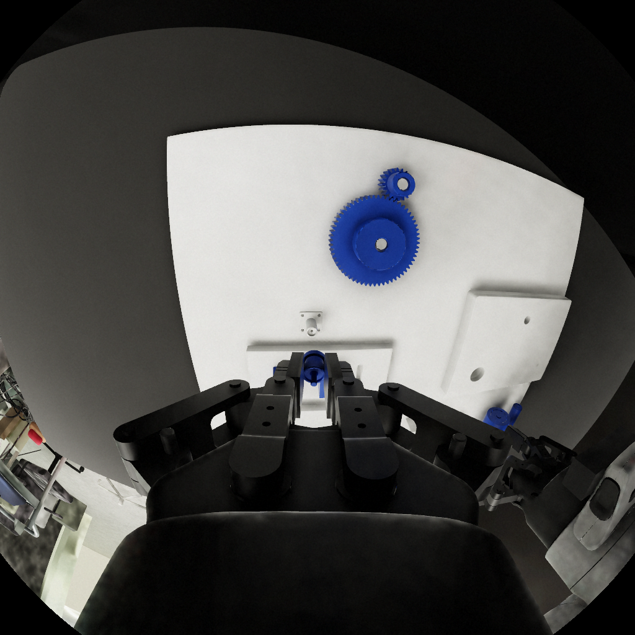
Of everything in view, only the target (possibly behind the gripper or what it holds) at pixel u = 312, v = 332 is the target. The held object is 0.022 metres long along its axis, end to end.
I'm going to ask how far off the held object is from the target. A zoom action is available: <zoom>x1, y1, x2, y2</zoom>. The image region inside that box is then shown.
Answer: <zoom>250, 300, 350, 400</zoom>
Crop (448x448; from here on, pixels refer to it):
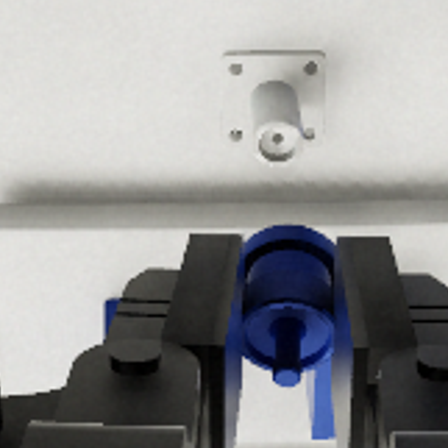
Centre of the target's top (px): (278, 144)
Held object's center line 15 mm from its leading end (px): (287, 338)
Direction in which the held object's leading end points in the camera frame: [0.00, -0.51, 0.86]
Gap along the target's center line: 29.0 mm
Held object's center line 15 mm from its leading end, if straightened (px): (297, 330)
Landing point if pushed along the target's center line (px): (276, 159)
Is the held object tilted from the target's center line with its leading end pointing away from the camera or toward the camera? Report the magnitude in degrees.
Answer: 4.4° toward
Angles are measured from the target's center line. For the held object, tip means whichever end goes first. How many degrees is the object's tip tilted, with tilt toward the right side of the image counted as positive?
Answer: 5.0°
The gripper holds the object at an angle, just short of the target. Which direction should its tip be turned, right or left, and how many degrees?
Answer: Left, 5.0 degrees
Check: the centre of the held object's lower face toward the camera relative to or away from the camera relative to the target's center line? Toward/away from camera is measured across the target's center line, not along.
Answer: Away
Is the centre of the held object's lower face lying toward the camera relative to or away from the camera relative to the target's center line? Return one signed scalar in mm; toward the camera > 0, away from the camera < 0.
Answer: -2.5
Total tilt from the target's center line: 6.6°
